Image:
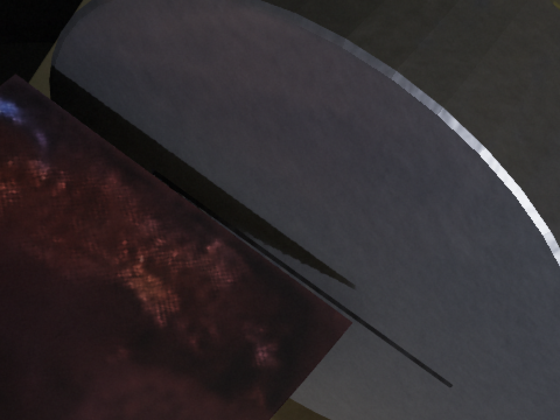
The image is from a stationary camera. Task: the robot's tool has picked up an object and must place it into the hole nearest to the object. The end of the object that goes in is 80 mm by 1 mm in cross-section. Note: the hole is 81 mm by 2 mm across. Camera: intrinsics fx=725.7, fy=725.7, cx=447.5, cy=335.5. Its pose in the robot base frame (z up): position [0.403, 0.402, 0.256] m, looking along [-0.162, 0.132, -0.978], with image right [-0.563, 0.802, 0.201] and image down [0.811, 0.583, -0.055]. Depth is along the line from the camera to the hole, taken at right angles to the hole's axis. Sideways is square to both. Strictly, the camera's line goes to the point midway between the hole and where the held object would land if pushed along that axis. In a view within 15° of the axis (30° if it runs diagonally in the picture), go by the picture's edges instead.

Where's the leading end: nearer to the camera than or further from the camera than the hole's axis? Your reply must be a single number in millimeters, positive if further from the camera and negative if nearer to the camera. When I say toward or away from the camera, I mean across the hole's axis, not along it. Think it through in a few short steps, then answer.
Leading end at [190, 202], hole at [306, 282]
Gap along the axis ≈ 7.3 mm
Pushed straight in, it lands at [212, 180]
Its miss has a component of 16.2 px nearer to the camera
Scale that way ≈ 2.34 px/mm
Offset = 16.2 / 2.34 = 6.9 mm
=> -6.9

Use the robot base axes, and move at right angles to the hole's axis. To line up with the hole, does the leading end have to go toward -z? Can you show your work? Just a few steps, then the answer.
Move to the right ≈ 28.3 mm, along [0.07, 0.99, -0.16]
Move further from the camera ≈ 6.9 mm, along [0.38, -0.17, -0.91]
z: 28.3 × -0.16 + 6.9 × -0.91 = -10.8 mm
=> Yes

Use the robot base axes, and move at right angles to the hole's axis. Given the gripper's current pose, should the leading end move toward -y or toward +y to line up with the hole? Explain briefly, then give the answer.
Move to the right ≈ 28.3 mm, along [0.07, 0.99, -0.16]
Move further from the camera ≈ 6.9 mm, along [0.38, -0.17, -0.91]
y: 28.3 × 0.99 + 6.9 × -0.17 = 26.8 mm
=> +y

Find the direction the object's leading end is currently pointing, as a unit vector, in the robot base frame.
[-0.92, 0.01, -0.38]

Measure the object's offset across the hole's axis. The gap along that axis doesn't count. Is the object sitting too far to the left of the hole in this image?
Yes

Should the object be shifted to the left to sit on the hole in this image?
No

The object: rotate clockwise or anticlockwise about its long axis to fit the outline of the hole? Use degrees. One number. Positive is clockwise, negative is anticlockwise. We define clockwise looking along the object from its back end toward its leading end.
0

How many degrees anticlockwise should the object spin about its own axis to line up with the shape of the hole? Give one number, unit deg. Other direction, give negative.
0

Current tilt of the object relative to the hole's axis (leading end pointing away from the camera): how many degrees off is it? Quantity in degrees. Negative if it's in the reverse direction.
-1

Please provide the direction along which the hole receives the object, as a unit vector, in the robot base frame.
[-0.92, 0.00, -0.39]

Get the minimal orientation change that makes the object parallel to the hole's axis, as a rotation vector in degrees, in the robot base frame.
[0, -1, 1]

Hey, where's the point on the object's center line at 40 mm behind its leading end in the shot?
[40, 349]

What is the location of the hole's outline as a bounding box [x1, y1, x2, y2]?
[151, 171, 453, 386]

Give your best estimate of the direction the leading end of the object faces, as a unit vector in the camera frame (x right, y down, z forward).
[0.45, -0.72, 0.52]

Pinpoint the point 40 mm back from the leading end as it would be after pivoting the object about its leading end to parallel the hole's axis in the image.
[42, 350]

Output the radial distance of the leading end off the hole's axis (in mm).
29.2 mm
